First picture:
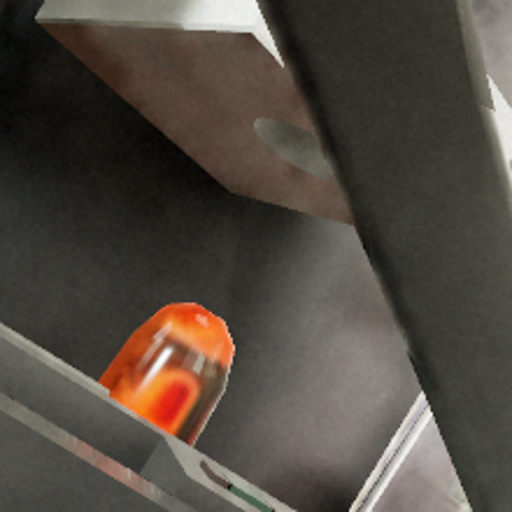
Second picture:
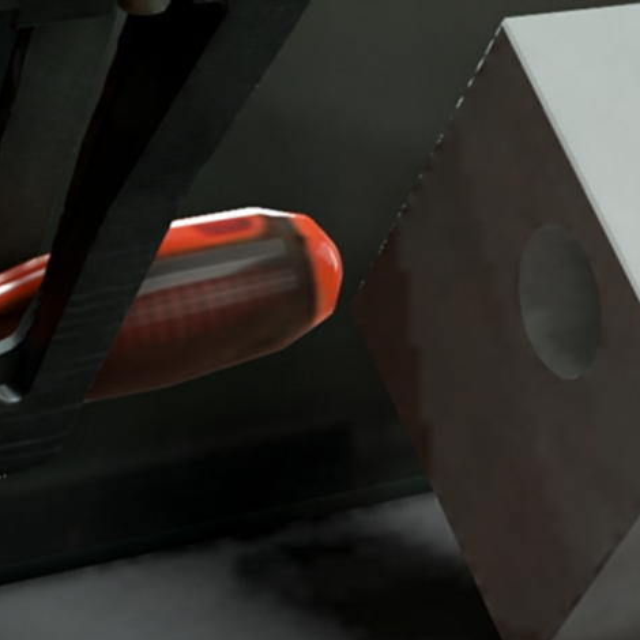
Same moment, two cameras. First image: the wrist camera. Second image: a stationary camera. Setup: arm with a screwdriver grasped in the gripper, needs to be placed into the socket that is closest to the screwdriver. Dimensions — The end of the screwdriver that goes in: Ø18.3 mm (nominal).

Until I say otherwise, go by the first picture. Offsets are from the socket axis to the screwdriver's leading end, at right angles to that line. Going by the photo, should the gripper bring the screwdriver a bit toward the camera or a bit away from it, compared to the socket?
A bit away from the camera, 9.8 mm.
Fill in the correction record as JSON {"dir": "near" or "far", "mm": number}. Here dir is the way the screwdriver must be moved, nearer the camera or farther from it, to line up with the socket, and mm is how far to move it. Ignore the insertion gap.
{"dir": "far", "mm": 9.8}
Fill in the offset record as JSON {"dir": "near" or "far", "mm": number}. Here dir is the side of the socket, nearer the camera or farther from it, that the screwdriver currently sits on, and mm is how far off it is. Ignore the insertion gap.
{"dir": "near", "mm": 9.8}
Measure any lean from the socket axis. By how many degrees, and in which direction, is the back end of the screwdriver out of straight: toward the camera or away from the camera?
6°, away from the camera
